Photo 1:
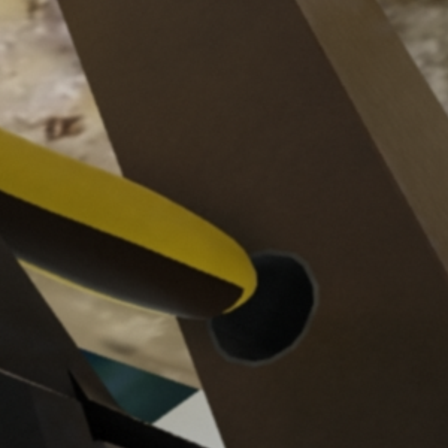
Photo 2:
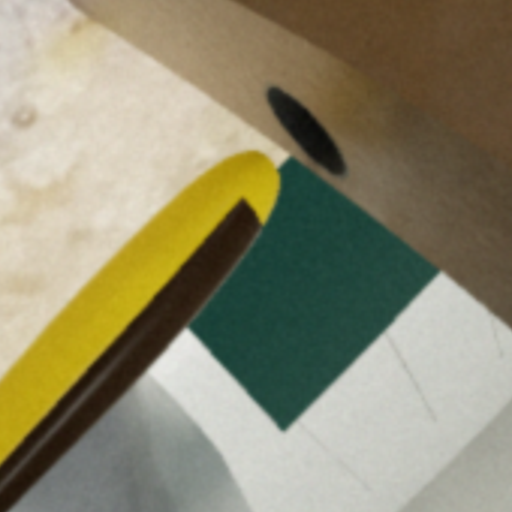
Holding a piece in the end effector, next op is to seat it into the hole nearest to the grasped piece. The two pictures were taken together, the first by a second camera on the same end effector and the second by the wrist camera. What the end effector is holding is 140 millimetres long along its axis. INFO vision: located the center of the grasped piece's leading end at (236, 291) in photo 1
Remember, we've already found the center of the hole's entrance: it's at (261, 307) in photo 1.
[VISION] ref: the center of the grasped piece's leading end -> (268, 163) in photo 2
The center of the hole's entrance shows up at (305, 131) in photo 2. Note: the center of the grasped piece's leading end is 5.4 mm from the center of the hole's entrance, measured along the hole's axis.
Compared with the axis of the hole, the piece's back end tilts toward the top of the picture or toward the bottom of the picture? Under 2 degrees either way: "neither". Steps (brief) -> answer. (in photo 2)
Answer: Leading end at (268, 163)
30 mm back along its center line: (71, 375)
If it were straight, that would be at (60, 360)
The difference has a component of 18.6 px toward the bottom of the picture
At about 9.78 px/mm, that's 18.6 / 9.78 = 1.9 mm
Its back end leans asin(1.9 / 30) = 4° that way, so its leading end points toward the top of the picture
Answer: Down
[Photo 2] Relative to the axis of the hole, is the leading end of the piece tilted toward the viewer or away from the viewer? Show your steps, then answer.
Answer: If it were straight, the piece would be seen about 78° from end-on
It's seen about 71° from end-on
Its back end leans 78 - 71 = 7° toward the viewer, so its leading end points away from the viewer
Answer: Away
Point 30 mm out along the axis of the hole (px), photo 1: (89, 222)
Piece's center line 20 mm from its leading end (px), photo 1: (138, 249)
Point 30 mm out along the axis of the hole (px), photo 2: (99, 327)
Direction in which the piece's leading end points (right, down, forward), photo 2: [0.68, -0.73, 0.01]
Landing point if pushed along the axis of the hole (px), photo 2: (304, 129)
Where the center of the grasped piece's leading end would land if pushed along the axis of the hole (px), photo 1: (263, 304)
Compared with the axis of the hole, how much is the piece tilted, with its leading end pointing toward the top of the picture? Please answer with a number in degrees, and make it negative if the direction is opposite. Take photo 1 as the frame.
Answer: 2
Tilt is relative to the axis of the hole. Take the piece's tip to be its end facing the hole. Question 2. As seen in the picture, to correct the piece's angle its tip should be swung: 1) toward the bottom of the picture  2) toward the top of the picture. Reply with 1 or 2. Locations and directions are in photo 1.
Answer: 1
